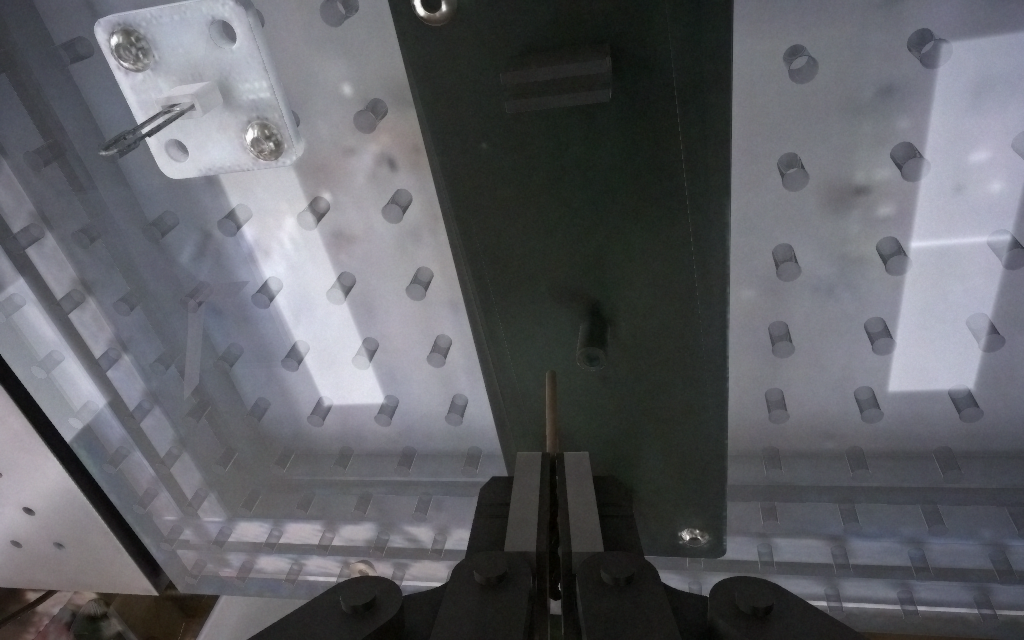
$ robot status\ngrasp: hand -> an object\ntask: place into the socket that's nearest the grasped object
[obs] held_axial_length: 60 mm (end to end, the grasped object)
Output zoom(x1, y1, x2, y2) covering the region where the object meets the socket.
zoom(480, 300, 640, 460)
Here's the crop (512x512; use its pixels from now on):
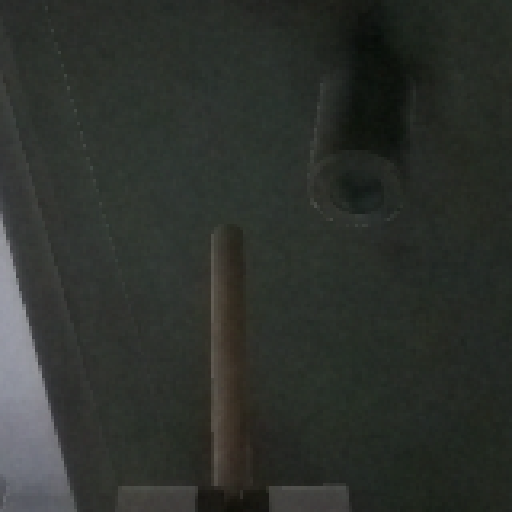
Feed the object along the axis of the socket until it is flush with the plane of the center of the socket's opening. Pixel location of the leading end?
(243, 149)
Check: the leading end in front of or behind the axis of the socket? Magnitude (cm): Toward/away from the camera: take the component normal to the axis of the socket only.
In front, 0.27 cm
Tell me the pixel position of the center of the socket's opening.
(356, 192)
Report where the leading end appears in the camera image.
(228, 234)
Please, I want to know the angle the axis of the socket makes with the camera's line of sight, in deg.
39°
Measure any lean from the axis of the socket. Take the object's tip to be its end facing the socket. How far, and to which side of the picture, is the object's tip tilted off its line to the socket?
7° to the left
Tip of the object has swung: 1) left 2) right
1
